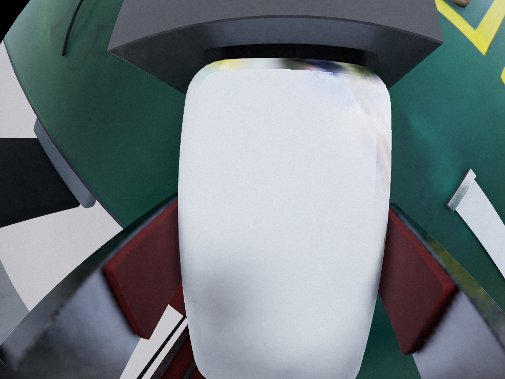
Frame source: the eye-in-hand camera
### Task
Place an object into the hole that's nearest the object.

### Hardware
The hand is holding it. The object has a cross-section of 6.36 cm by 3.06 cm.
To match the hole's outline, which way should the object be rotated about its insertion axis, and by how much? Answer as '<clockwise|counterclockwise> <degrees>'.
counterclockwise 2

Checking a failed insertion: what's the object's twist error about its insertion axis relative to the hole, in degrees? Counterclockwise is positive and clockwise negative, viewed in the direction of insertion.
-2°

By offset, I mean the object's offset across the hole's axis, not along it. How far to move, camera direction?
8.4 mm away from the camera.

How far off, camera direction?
8.4 mm too close to the camera.

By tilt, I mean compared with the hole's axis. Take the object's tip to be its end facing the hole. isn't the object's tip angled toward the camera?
no

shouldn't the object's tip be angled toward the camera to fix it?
yes

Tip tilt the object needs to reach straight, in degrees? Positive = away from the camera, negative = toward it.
-4°
